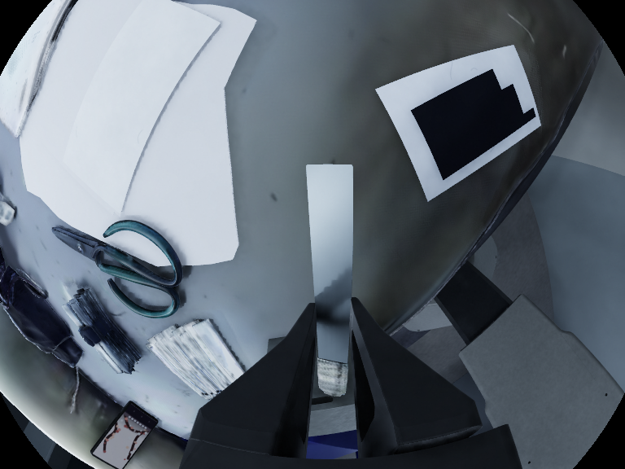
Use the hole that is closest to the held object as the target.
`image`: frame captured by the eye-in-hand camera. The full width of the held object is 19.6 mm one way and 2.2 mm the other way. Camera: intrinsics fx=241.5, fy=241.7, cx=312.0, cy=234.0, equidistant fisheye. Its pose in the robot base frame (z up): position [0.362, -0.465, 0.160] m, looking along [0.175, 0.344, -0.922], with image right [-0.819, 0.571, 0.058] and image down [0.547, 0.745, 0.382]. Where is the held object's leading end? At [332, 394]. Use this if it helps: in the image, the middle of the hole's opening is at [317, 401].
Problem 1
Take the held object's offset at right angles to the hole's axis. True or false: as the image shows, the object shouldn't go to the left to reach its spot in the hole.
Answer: False
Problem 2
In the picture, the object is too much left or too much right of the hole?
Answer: Too much right
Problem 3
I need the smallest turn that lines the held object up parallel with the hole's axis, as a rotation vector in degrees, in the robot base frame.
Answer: [1, 0, 9]
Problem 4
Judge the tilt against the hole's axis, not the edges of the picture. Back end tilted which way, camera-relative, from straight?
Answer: Toward the camera.
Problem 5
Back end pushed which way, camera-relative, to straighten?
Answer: Away from the camera.
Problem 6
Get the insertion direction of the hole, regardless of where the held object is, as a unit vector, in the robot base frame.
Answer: [0.39, 0.92, 0.00]
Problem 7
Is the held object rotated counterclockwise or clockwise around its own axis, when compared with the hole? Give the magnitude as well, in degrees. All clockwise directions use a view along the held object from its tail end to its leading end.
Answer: clockwise, 22 degrees
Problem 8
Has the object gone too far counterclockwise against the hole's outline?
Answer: No
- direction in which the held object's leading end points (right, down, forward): [0.05, 0.91, 0.40]
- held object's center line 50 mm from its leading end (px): [332, 354]
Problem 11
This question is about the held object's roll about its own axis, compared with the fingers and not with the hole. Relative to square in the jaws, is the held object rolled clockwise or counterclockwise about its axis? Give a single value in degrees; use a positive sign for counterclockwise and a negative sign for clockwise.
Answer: -16
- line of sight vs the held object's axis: 28 degrees
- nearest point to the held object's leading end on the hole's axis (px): [316, 399]
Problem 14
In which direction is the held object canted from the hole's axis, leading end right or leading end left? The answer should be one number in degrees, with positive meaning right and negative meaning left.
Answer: -9
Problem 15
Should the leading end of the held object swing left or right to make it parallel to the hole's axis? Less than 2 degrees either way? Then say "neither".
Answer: right
